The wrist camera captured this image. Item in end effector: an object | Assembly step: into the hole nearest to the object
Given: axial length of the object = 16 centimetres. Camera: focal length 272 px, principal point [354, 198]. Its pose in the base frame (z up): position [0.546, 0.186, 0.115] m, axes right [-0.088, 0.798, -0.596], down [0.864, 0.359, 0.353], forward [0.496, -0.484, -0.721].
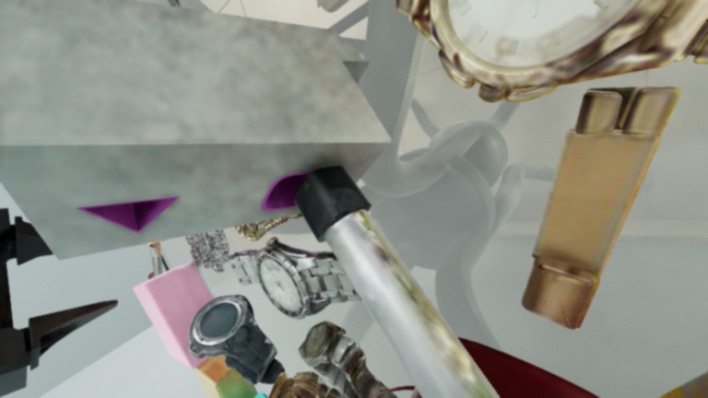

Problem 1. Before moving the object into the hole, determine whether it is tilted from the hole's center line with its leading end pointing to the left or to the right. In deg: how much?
7° left
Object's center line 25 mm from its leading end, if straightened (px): [357, 267]

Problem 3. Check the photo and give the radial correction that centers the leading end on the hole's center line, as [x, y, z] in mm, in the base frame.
[2.9, -3.5, 4.6]
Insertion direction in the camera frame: [-0.43, -0.83, 0.34]
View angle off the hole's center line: 63°
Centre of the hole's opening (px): [295, 191]
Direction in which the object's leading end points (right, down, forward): [-0.54, -0.76, 0.36]
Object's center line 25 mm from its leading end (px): [369, 260]
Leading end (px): [317, 182]

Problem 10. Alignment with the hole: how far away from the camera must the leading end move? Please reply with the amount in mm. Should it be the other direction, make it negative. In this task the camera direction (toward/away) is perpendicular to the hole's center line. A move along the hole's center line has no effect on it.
0.7

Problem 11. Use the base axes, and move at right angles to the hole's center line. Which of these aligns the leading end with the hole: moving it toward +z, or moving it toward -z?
+z

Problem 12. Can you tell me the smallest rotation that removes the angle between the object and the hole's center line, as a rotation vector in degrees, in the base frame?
[5, -1, -6]

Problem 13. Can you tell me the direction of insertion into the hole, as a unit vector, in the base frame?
[-0.51, -0.81, -0.29]
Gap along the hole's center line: 0.5 mm

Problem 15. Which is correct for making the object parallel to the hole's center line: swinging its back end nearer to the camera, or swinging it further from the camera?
Further
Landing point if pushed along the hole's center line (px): [317, 181]
